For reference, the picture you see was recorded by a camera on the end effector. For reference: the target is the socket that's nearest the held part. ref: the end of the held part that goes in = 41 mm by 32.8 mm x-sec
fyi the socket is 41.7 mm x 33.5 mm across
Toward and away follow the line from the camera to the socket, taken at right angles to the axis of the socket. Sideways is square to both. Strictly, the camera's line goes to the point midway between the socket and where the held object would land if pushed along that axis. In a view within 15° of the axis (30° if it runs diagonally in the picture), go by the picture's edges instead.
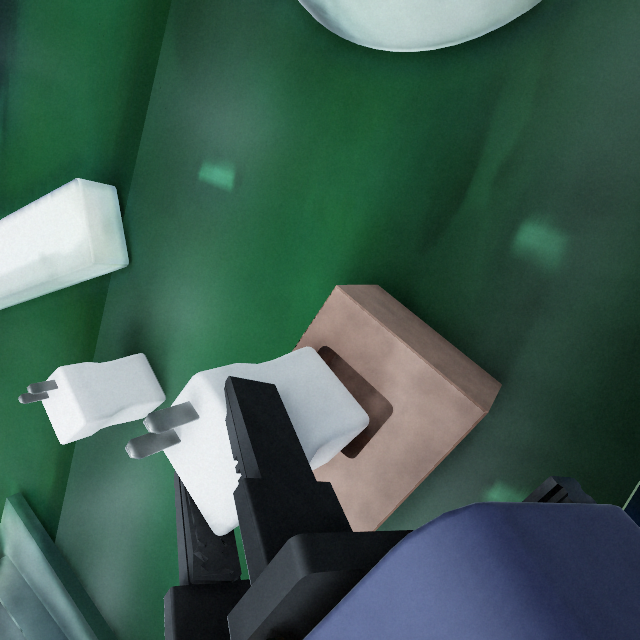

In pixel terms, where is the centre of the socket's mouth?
[337, 401]
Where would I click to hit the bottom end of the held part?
[318, 403]
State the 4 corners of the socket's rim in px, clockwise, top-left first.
[324, 342], [397, 408], [351, 462], [286, 396]
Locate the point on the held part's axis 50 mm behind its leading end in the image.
[236, 441]
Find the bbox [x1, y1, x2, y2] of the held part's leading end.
[270, 342, 374, 464]
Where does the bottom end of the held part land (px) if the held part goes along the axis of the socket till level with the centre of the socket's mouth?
[328, 398]
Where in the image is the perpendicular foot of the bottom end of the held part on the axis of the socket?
[328, 407]
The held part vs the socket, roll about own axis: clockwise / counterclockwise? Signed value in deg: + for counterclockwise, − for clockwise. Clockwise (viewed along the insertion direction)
-7
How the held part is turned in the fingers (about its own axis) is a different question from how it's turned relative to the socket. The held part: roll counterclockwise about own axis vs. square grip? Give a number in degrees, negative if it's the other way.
-8
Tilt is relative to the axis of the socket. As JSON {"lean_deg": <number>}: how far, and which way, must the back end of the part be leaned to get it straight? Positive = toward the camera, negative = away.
{"lean_deg": 3}
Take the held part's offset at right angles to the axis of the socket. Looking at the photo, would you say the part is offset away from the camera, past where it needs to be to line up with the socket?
Yes
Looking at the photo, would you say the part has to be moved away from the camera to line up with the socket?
No
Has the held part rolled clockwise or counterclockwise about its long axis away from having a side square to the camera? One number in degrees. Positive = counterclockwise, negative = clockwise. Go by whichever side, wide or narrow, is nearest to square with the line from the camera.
17
